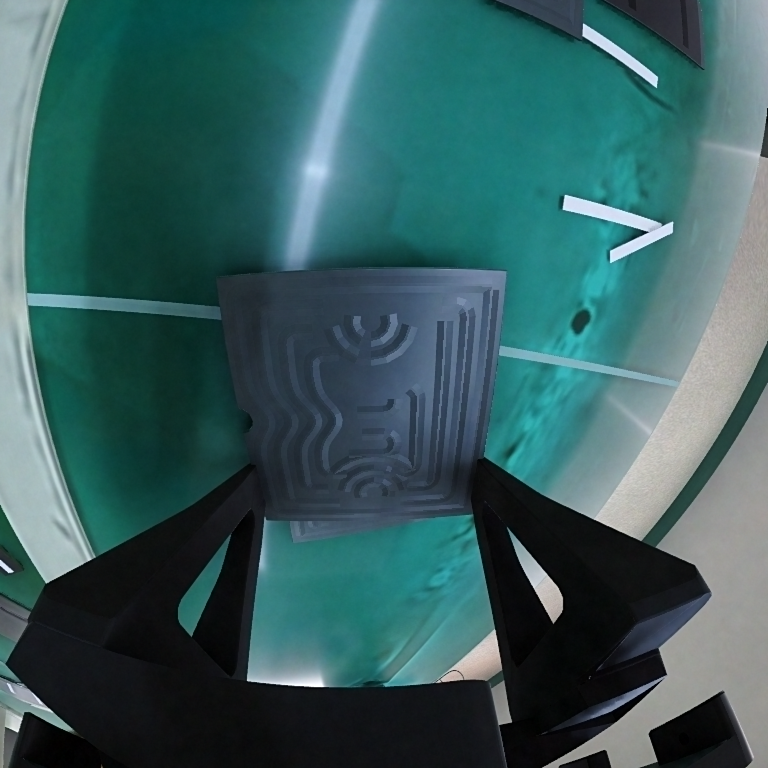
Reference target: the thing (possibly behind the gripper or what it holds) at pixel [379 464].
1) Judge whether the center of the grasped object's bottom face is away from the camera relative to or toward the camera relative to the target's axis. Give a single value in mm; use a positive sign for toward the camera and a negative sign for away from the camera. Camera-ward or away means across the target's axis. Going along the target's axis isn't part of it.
34.3

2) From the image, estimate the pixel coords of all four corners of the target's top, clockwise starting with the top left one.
(267, 375), (488, 356), (448, 515), (292, 544)

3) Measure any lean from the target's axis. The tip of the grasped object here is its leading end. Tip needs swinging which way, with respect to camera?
Toward the camera.

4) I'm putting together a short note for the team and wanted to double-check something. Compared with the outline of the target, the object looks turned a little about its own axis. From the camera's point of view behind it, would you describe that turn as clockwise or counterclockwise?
Counterclockwise

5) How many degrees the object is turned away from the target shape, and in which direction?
3° counterclockwise

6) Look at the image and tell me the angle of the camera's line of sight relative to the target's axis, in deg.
46°

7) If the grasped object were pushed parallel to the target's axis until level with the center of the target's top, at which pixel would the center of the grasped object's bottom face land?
(353, 388)

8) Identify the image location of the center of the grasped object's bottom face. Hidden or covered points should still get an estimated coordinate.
(365, 415)

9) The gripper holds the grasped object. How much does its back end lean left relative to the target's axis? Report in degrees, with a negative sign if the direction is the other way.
12

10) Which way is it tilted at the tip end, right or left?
right

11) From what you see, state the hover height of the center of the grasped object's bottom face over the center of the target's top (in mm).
14.0 mm

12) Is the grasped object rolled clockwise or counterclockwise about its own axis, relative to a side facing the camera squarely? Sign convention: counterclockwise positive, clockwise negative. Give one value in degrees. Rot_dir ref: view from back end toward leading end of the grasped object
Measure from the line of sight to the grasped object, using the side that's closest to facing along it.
1
